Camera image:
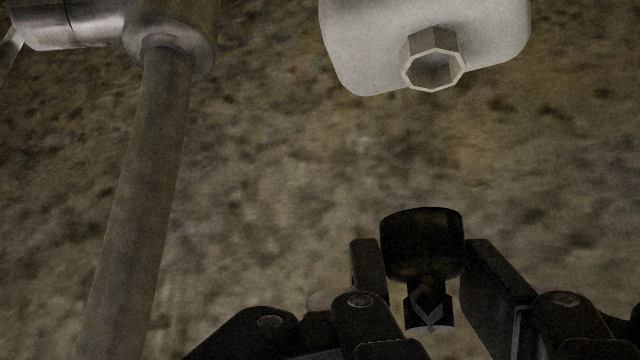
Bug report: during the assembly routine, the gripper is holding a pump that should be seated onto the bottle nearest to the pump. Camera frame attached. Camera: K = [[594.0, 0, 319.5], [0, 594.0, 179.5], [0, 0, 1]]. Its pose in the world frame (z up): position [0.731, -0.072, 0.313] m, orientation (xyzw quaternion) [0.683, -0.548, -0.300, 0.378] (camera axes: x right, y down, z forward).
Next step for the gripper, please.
Swing the pump's rear end 11° closer to the camera, pivoting on its leading end. Move the pump 9.1 mm right and 10.5 mm closer to the camera. Then guide it straight on.
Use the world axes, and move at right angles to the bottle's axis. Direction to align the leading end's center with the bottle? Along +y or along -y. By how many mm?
-y, 3.7 mm
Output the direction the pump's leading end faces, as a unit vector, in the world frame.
[0.18, 0.06, -0.98]
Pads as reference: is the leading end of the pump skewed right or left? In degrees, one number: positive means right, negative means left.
0
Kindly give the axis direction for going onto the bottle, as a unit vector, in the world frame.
[0.00, 0.00, -1.00]
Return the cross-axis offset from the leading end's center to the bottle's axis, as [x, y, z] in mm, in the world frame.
[13.4, -3.7, 0.0]
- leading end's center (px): x=420, y=221
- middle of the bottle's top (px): x=433, y=71
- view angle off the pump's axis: 73°
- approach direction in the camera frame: [0.00, -0.85, 0.53]
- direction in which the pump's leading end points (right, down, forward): [-0.02, -0.93, 0.36]
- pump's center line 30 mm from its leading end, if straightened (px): x=431, y=325
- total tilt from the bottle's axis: 11°
